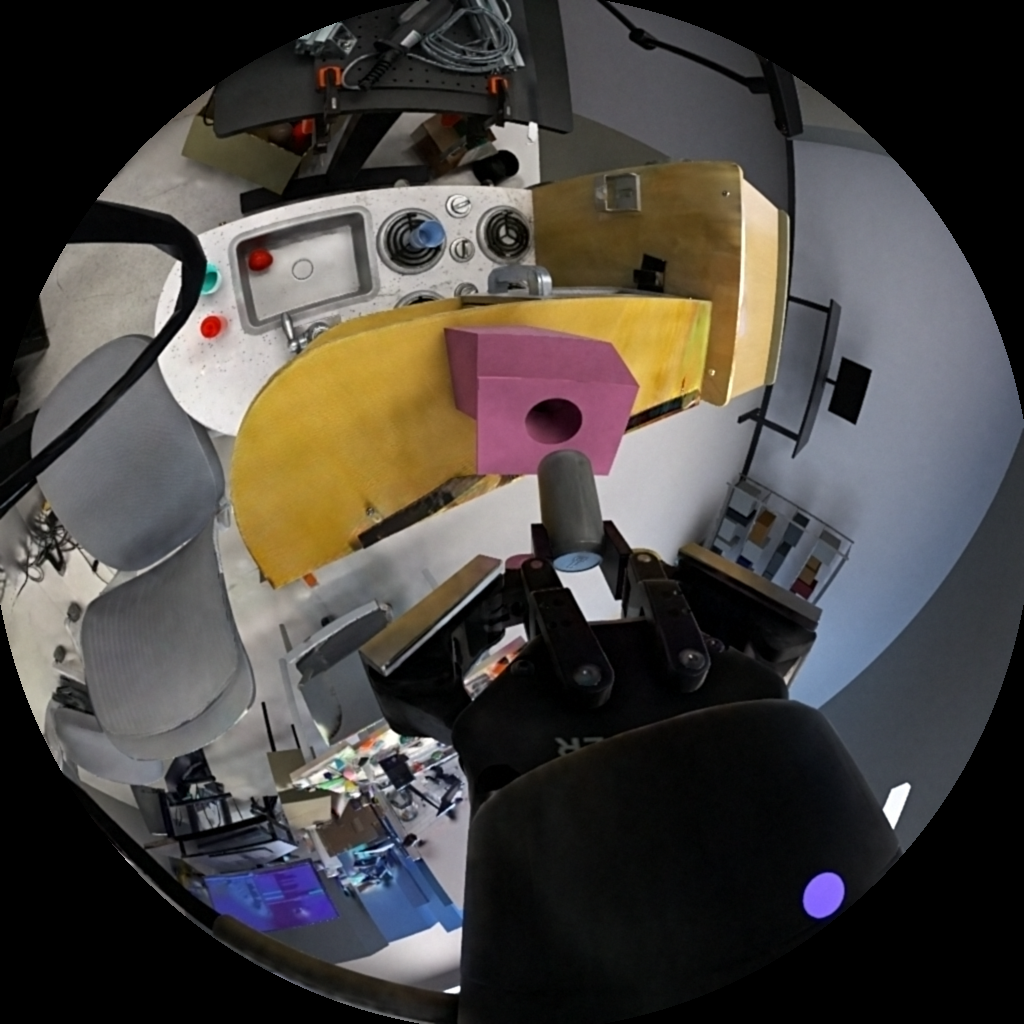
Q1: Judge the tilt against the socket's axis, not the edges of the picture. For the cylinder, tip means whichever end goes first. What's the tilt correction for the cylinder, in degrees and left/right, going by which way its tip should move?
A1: 4° left

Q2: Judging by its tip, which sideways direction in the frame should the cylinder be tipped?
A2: Left

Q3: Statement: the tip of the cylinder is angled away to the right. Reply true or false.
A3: true

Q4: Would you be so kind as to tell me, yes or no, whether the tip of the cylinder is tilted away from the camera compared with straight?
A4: No

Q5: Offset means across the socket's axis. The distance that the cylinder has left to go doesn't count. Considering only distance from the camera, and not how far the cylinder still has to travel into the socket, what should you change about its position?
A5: Move it closer to the camera

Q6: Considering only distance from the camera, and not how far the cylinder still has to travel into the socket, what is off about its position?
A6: It is too far from the camera
